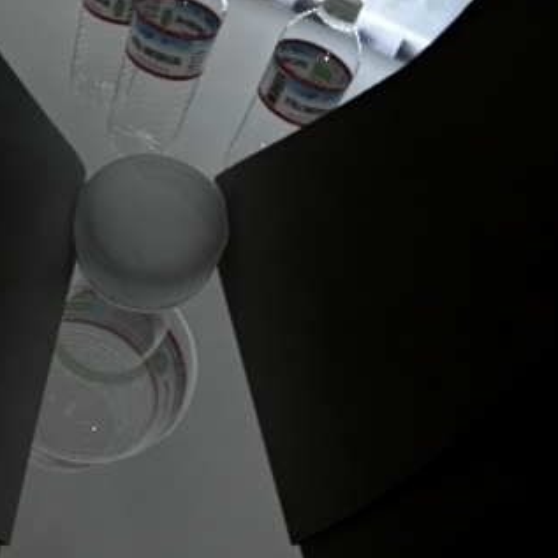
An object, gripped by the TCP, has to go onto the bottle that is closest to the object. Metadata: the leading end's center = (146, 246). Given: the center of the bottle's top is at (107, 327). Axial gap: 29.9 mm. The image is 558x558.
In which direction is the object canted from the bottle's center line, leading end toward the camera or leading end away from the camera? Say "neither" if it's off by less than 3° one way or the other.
Away
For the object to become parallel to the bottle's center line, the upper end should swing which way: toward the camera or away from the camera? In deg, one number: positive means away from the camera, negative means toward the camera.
+9
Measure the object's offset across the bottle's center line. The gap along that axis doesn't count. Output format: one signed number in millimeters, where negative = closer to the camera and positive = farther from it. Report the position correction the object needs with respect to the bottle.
-7.4
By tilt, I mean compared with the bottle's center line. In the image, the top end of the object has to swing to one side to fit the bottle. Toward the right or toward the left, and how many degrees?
Toward the right, 6°
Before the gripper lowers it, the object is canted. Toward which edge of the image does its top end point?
Left
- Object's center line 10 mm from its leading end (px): (150, 223)
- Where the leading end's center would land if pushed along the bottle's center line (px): (119, 304)
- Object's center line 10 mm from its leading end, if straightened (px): (159, 219)
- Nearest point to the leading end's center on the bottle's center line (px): (132, 274)
